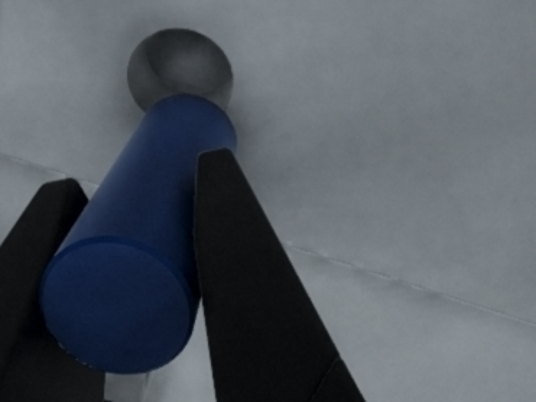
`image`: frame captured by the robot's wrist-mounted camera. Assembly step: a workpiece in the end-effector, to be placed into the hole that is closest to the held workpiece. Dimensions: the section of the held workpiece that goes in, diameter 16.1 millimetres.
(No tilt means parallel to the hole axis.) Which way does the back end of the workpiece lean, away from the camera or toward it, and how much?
Toward the camera, 6.9 degrees.

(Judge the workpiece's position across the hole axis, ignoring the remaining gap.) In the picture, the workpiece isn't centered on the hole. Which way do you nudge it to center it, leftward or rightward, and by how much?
Leftward, 4.7 mm

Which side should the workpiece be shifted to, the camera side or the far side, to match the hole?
The camera side, 8.3 mm.
